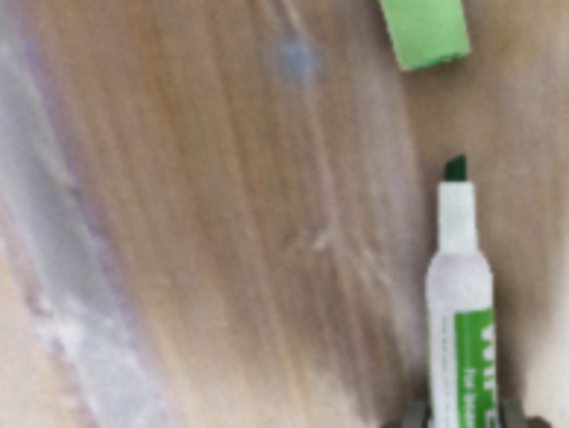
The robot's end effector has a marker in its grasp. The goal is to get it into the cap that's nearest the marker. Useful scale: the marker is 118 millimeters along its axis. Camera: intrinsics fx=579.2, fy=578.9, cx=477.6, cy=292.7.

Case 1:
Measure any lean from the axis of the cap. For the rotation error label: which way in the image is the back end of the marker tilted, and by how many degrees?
Left, 12°
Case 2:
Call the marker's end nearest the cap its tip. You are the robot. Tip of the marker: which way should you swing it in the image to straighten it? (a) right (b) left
b
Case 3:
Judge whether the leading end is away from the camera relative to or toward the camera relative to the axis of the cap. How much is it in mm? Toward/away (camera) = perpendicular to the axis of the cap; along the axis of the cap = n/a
Can't tell exactly from this view: somewhere between 0.0 mm and 29.0 mm away. A closer look or another angle would help.
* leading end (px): (458, 153)
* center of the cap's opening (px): (435, 60)
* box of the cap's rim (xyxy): [405, 51, 465, 68]
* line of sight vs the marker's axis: 88 deg
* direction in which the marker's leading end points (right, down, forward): [-0.03, -0.98, -0.20]
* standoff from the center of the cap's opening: 20.6 mm
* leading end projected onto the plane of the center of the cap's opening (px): (435, 62)
